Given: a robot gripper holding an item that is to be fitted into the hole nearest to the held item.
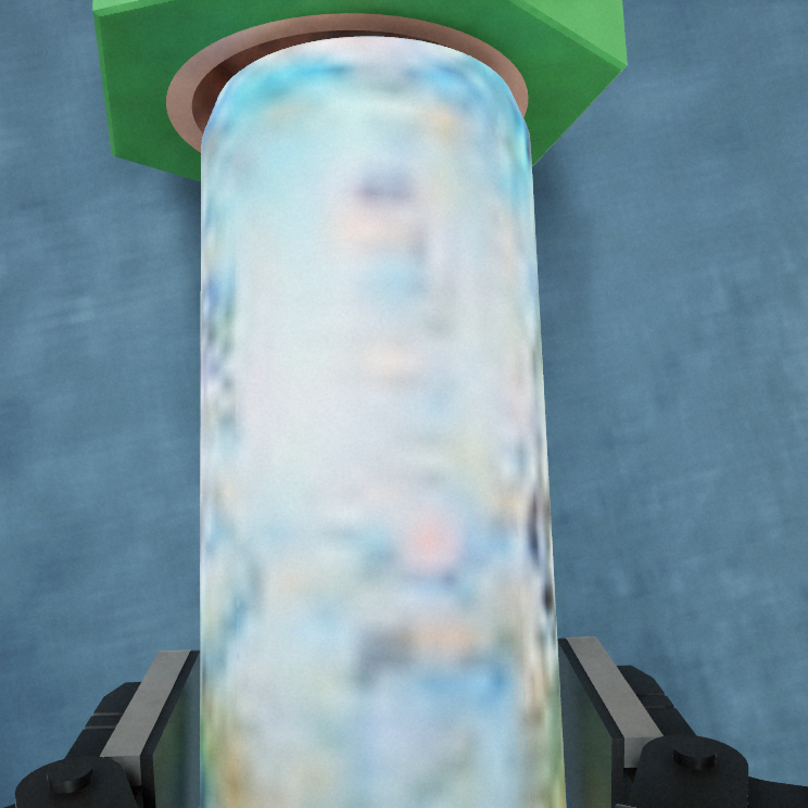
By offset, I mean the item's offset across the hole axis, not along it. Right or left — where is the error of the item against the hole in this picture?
Right
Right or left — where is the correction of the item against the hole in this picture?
Left
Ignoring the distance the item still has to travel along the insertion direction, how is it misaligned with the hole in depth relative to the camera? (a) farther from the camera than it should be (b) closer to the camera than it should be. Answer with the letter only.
b
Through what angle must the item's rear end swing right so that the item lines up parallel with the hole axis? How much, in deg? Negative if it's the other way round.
0
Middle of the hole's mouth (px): (349,116)
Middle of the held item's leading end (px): (365,116)
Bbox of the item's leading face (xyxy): [214, 32, 515, 177]
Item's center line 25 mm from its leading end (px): (369,256)
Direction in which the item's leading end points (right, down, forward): [-0.03, -0.99, 0.15]
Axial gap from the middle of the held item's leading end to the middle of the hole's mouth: 4.6 mm
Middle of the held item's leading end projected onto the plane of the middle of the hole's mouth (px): (364,91)
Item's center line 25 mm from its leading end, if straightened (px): (370,256)
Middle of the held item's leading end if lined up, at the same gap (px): (349,140)
